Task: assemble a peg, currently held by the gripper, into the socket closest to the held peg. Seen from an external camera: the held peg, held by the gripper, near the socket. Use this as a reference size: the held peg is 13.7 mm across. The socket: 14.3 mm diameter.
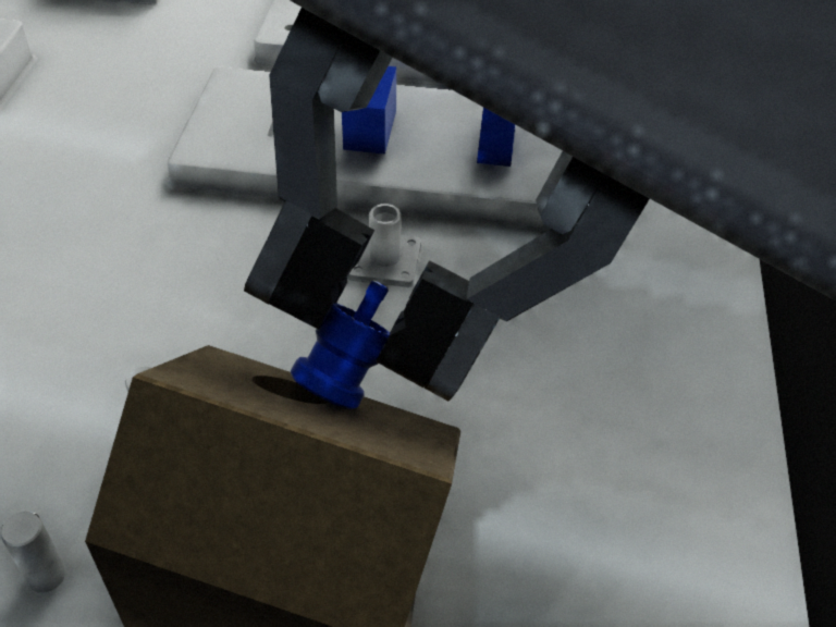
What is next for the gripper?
Tilt the peg's rear end 10.9 deg left, pivoting on its leading end. Move the peg 6 mm left. Then slide it straight in.
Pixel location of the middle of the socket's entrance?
(290, 389)
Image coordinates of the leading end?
(323, 390)
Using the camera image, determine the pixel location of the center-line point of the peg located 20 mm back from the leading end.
(376, 292)
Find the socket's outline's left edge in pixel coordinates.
(252, 377)
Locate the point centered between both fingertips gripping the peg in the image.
(348, 344)
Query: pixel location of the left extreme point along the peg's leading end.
(289, 372)
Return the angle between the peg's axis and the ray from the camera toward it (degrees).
78.6 deg
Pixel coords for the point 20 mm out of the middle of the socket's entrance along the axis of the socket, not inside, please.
(323, 283)
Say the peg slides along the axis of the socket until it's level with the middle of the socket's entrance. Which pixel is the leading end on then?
(320, 399)
